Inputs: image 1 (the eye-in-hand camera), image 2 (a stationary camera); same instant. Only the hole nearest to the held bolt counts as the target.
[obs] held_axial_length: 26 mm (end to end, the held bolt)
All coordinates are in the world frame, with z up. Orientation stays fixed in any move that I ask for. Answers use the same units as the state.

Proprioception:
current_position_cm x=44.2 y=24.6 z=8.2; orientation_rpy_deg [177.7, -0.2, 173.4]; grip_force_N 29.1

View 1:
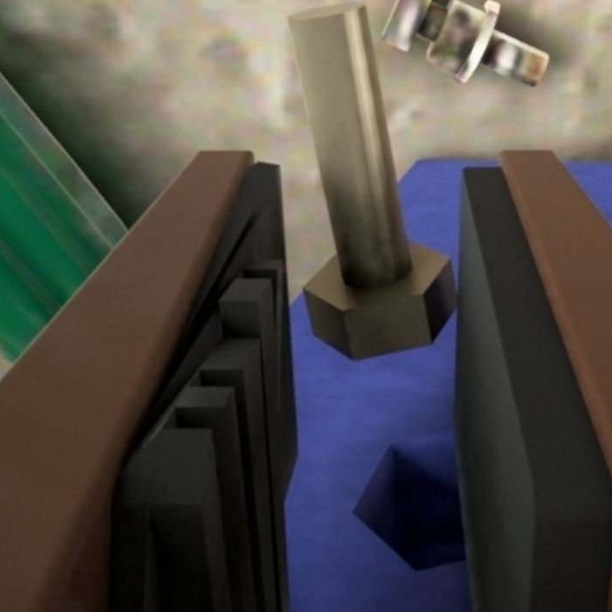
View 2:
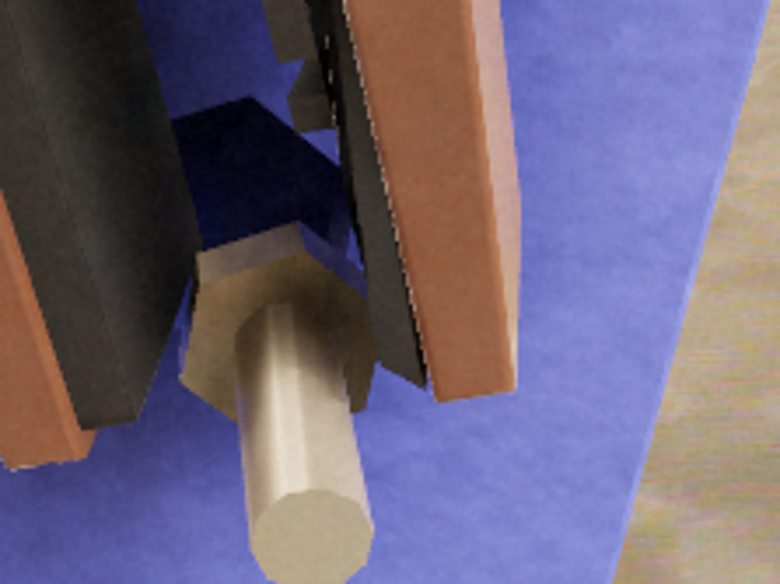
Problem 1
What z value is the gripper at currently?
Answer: 8.2 cm
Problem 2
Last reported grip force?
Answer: 29.1 N
